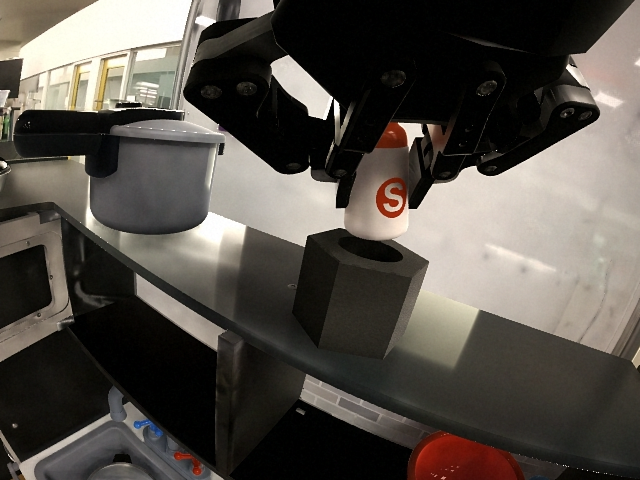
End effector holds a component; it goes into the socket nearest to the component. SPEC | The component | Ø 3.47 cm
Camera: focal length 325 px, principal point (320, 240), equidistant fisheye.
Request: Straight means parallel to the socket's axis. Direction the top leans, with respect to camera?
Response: Toward the camera.
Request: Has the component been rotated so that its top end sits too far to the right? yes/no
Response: no
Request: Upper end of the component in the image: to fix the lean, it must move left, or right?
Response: right
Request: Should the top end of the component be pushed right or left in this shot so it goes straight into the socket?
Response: Right.
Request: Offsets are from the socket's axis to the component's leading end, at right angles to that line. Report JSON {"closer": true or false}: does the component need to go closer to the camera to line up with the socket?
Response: {"closer": true}
